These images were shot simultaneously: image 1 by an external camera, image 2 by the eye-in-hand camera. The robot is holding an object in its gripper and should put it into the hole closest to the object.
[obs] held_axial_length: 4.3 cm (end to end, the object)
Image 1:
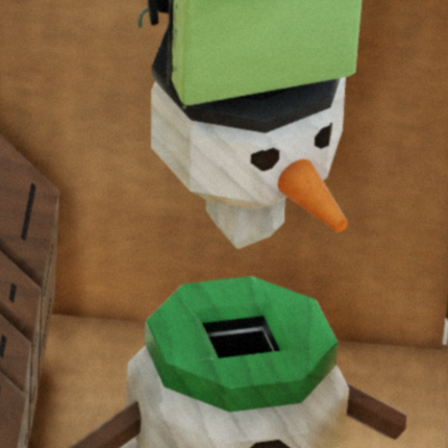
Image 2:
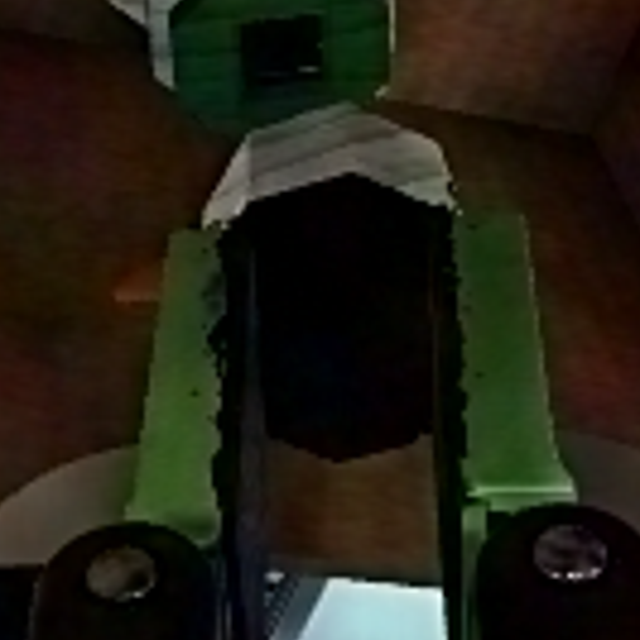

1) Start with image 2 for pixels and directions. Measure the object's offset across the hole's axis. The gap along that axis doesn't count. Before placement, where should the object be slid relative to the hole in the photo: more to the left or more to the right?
It should be slid more to the left.
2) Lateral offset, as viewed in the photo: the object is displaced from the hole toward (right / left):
Right
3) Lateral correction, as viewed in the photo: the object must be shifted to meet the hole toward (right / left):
Left
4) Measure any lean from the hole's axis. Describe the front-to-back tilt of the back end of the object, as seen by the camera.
Leaning toward the camera
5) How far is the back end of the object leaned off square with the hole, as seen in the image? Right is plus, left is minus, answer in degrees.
-6°
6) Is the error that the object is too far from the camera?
Yes
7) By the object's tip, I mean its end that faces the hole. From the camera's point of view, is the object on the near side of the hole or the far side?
The far side.
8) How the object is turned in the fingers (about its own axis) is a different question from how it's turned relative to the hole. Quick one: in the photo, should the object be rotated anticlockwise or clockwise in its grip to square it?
It should be rotated clockwise in its grip.
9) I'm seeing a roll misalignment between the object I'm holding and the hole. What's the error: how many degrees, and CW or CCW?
16° CCW
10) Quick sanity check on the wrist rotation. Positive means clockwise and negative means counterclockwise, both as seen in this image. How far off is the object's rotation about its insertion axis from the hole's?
-16°
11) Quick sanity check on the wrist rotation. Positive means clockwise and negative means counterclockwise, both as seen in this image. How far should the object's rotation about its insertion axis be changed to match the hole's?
16°
